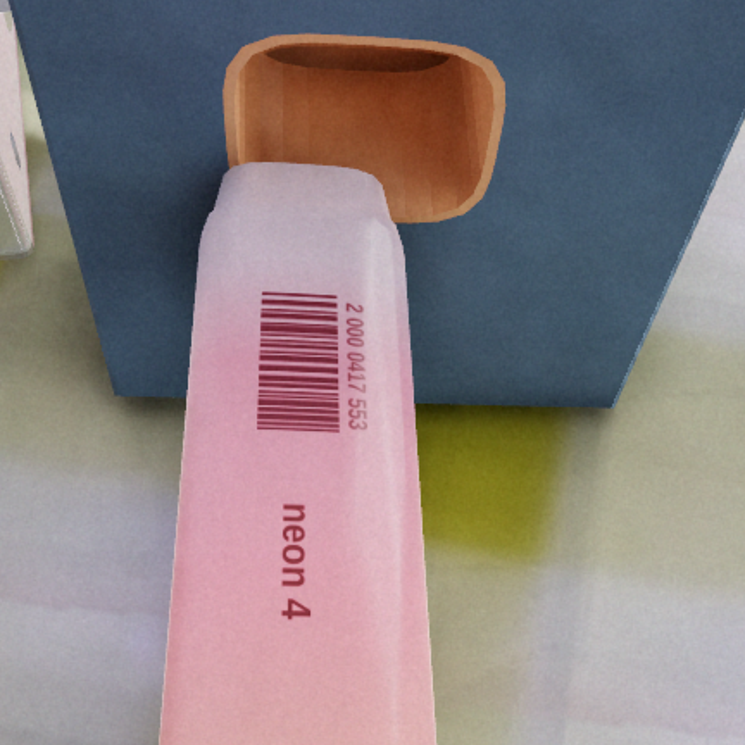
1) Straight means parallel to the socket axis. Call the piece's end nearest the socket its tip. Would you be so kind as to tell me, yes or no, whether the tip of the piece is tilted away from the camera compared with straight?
Yes
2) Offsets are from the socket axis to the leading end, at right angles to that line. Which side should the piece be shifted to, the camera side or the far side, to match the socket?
The camera side, 7 mm.
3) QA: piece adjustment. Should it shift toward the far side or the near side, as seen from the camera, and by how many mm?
Near side, 7 mm
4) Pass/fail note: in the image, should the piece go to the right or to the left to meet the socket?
To the right
